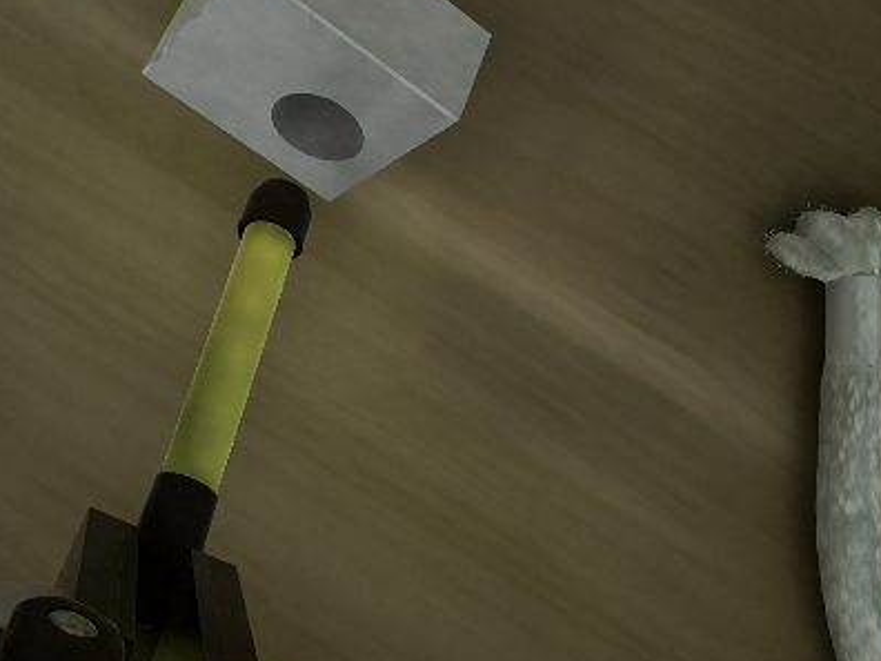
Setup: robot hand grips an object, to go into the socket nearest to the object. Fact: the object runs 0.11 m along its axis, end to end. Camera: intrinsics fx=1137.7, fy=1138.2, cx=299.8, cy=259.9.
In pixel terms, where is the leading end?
[284, 198]
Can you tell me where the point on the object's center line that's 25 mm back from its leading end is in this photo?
[232, 315]
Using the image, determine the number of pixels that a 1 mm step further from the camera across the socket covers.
3.2
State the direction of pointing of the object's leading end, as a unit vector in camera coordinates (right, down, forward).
[0.32, -0.77, 0.55]
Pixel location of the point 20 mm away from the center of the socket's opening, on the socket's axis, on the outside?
[277, 214]
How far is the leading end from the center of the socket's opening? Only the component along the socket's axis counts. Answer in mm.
18.4 mm
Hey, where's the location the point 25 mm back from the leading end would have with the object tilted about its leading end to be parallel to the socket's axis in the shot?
[228, 320]
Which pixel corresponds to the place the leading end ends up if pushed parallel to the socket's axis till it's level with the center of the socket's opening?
[320, 117]
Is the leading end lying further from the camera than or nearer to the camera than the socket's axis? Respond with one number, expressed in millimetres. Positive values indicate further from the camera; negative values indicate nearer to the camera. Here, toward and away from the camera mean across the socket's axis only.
-3.3
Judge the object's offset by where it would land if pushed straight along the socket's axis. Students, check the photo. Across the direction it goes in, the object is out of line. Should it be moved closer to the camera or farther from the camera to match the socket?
Farther
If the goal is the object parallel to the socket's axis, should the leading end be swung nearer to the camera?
yes
